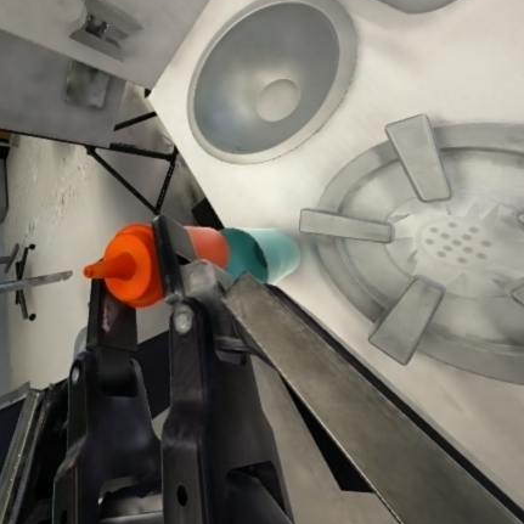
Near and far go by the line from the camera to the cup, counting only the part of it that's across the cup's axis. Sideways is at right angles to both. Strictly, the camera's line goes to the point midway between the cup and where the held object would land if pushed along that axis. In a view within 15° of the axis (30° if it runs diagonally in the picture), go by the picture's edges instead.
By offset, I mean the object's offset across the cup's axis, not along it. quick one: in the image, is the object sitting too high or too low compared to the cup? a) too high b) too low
a

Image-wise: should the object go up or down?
Down

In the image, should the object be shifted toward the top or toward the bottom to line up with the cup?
Toward the bottom

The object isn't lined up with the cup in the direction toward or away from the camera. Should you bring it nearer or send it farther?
Nearer

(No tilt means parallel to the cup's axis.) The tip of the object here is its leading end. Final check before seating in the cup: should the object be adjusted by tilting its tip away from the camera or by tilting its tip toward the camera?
It should be adjusted by tilting its tip 16° toward the camera.

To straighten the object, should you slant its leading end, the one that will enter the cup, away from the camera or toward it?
toward

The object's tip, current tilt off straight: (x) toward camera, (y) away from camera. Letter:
y
